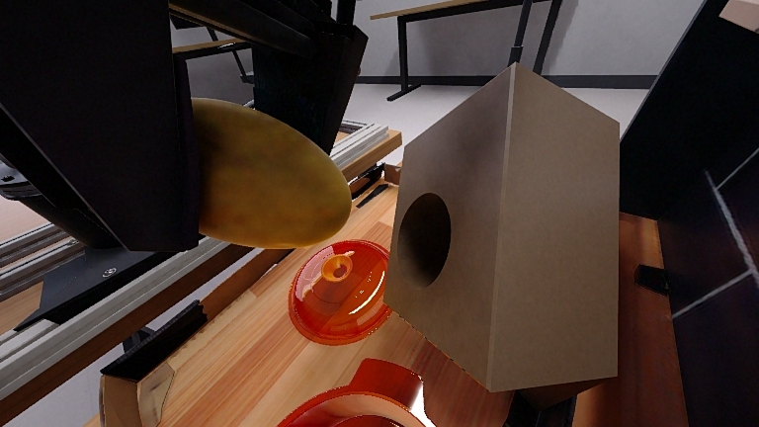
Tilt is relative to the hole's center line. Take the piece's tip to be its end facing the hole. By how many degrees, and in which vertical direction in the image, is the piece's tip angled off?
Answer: 10° down
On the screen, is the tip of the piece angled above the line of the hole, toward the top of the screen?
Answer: No
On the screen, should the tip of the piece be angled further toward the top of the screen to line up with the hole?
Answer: Yes
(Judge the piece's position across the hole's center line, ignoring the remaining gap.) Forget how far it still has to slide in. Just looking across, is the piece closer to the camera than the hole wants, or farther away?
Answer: closer
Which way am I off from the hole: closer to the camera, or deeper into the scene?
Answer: Closer to the camera.
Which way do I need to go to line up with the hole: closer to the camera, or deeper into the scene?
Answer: Deeper into the scene.
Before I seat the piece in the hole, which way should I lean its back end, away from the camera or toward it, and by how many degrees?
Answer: Away from the camera, by 5 degrees.
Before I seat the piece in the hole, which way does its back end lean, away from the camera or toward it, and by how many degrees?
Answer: Toward the camera, by 5 degrees.
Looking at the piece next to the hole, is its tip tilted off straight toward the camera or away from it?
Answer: Its tip is tilted off away from the camera.
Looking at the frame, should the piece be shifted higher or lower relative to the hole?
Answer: Lower
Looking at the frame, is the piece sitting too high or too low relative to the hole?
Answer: Too high
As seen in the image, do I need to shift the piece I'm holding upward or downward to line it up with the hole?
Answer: downward
